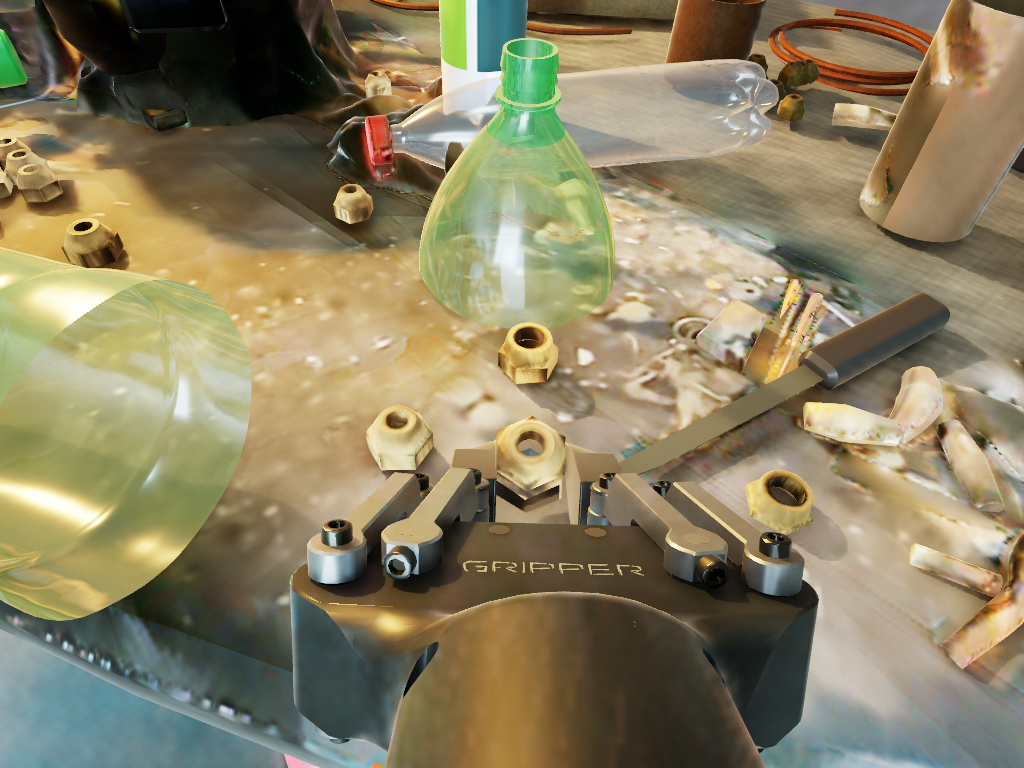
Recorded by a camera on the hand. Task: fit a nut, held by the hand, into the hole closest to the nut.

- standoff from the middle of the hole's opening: 13.9 mm
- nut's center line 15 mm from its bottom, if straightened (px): [530, 436]

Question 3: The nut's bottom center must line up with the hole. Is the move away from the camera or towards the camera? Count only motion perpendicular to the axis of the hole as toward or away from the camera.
away

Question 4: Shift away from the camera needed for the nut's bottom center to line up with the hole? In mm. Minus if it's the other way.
2.9
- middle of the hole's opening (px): [527, 479]

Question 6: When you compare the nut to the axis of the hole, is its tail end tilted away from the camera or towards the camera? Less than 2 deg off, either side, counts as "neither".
towards
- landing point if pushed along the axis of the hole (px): [526, 485]
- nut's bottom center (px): [528, 463]
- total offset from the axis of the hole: 2.9 mm
